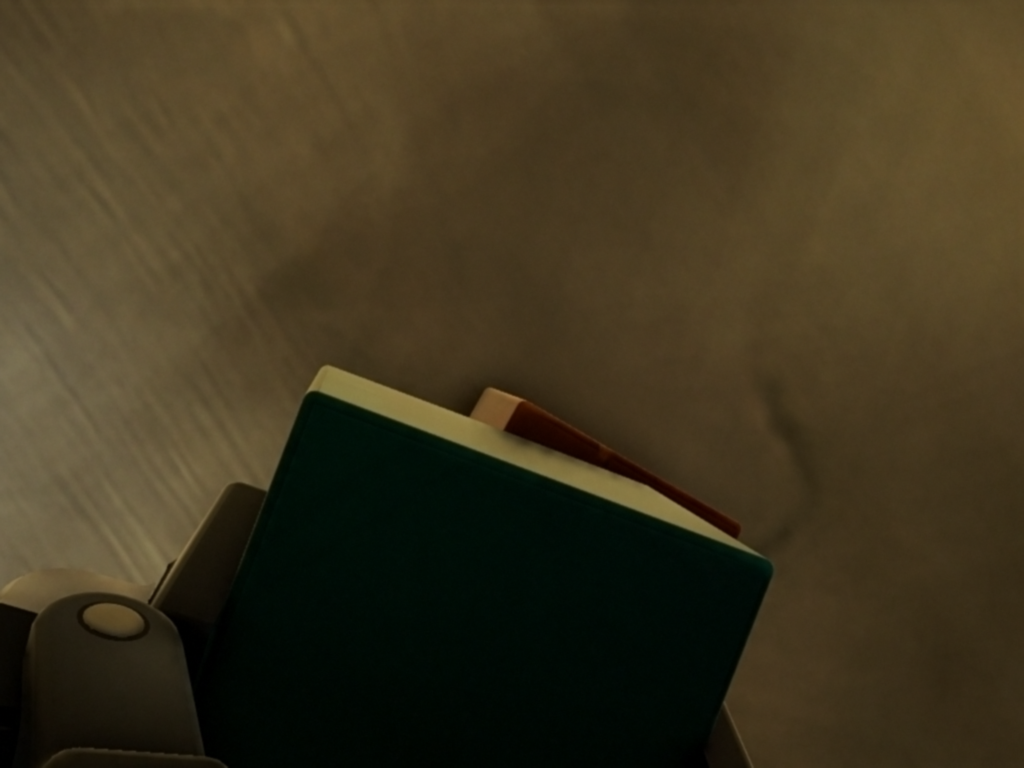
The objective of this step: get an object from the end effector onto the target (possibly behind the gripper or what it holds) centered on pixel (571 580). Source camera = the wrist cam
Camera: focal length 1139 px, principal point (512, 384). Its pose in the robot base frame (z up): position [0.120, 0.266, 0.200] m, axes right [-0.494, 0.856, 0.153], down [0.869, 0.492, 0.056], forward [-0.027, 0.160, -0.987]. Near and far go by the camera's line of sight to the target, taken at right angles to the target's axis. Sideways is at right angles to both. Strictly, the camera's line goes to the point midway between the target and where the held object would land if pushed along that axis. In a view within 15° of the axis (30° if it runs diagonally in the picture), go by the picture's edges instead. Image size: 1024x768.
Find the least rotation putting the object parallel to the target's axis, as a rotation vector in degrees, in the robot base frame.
[-1, -1, 0]
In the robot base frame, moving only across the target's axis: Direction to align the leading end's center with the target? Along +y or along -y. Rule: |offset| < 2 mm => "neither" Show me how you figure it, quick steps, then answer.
Move right ≈ 18.4 mm, along [-0.88, 0.48, 0.00]
Move farther from the camera ≈ 10.4 mm, along [0.48, 0.88, 0.00]
y: 18.4 × 0.48 + 10.4 × 0.88 = 18.0 mm
So: +y
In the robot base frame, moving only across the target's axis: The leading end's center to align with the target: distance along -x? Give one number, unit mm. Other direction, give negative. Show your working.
Move right ≈ 18.4 mm, along [-0.88, 0.48, 0.00]
Move farther from the camera ≈ 10.4 mm, along [0.48, 0.88, 0.00]
x: 18.4 × -0.88 + 10.4 × 0.48 = -11.2 mm
So: 11.2
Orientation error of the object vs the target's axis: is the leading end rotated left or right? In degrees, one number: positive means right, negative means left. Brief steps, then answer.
Leading end at (427, 592)
50 mm back along its center line: (455, 720)
If it were straight, that would be at (468, 714)
The difference has a component of 14.6 px left
At about 10.42 px/mm, that's 14.6 / 10.42 = 1.4 mm
Its back end leans asin(1.4 / 50) = 2° that way, so its leading end points right
So: 2
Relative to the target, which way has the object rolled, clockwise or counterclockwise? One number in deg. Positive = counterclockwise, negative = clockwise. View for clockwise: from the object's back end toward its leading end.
9
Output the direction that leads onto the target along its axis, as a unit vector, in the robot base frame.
[0.00, 0.00, -1.00]
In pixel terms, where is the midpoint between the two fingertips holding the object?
(437, 616)
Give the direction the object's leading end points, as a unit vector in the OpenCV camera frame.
[-0.13, -0.07, 0.99]
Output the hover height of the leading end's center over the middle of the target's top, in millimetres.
1.6
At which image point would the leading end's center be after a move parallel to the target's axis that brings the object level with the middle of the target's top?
(426, 590)
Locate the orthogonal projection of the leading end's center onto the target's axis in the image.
(574, 583)
